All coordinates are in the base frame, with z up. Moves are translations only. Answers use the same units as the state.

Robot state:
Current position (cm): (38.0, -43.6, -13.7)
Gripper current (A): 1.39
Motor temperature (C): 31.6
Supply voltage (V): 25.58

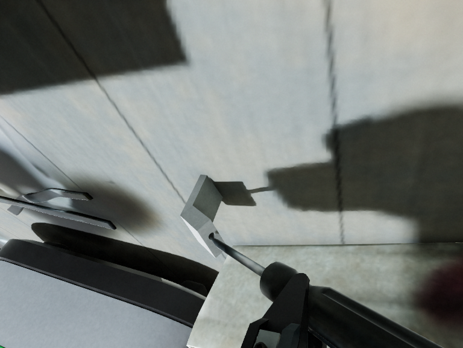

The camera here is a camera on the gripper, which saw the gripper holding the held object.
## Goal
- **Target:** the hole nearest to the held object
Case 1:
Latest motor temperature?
31.6 C

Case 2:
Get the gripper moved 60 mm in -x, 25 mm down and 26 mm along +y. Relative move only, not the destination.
(-6.0, 2.6, -2.5)
